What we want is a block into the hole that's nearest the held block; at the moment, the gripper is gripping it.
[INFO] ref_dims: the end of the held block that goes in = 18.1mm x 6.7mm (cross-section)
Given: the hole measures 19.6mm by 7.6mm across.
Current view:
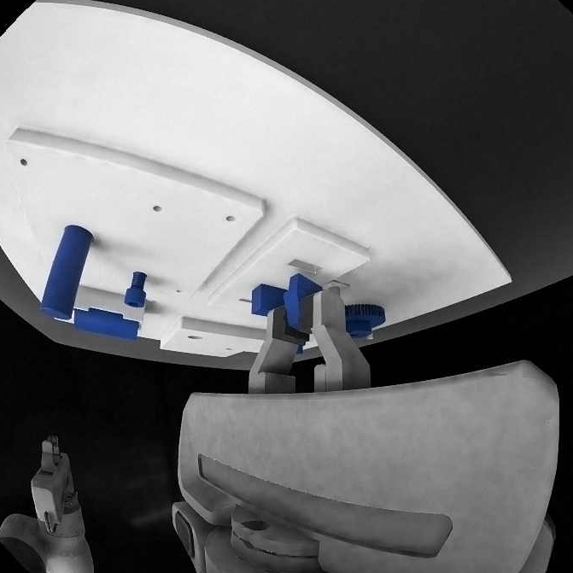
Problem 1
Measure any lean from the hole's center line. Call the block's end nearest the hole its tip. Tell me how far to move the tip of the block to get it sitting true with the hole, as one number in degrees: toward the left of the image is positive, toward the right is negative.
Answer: 7°
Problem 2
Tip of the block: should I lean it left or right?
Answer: Left.
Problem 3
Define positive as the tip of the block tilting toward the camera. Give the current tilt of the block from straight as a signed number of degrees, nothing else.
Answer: -8
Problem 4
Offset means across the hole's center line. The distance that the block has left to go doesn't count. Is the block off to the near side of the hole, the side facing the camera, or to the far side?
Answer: far
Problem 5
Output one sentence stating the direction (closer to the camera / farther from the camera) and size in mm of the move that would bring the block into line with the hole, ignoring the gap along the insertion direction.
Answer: Move it 3.6 mm closer to the camera.
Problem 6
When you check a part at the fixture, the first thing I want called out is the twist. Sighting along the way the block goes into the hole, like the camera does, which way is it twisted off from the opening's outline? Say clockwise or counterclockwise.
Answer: clockwise
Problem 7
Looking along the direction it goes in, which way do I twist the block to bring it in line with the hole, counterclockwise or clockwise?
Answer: Twist it 7° counterclockwise.
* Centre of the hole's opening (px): (306, 266)
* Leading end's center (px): (306, 282)
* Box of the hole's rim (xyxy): [287, 259, 324, 273]
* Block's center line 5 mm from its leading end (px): (305, 290)
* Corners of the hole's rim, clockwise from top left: (287, 265), (295, 259), (324, 268), (315, 273)
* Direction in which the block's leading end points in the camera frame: [0.10, -0.86, 0.49]
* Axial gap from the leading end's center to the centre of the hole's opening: 7.6 mm
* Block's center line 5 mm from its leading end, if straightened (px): (307, 291)
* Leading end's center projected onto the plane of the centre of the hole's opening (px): (306, 269)
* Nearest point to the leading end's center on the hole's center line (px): (306, 279)
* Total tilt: 10°
